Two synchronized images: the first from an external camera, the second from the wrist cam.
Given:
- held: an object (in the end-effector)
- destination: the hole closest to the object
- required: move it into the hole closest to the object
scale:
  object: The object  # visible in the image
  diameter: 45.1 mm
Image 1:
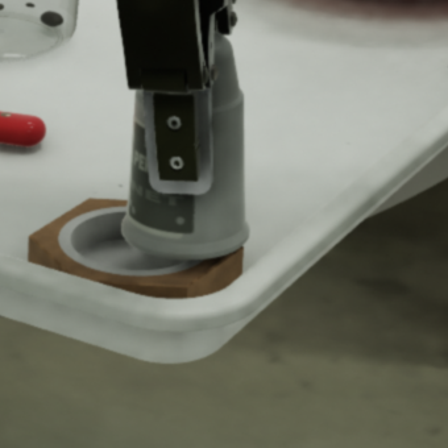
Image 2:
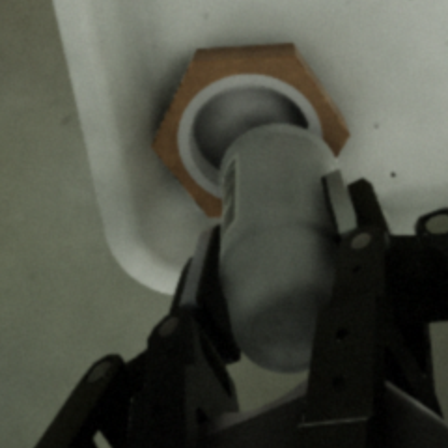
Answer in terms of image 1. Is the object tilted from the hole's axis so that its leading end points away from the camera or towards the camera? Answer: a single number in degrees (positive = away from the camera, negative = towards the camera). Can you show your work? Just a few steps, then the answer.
If it were straight, the object would be seen about 64° from end-on
It's seen about 65° from end-on
Its rear end leans 65 - 64 = 1° away from the camera, so its leading end points towards the camera
Final answer: -1

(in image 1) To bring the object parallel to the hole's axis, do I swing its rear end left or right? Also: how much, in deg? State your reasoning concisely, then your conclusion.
Leading end at (185, 232)
10 mm back along its center line: (186, 206)
If it were straight, that would be at (186, 207)
The difference has a component of 0.5 px left
At about 2.86 px/mm, that's 0.5 / 2.86 = 0.2 mm
Its rear end leans asin(0.2 / 10) = 1° that way, so its leading end points right
Final answer: Right, 1°
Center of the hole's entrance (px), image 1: (136, 240)
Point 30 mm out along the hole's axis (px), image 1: (139, 162)
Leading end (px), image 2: (278, 177)
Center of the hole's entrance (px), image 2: (250, 141)
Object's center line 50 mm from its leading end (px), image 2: (285, 269)
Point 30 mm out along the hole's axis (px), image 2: (247, 186)
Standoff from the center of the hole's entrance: 3.0 mm
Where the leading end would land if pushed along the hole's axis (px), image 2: (278, 173)
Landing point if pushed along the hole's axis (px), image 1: (185, 240)
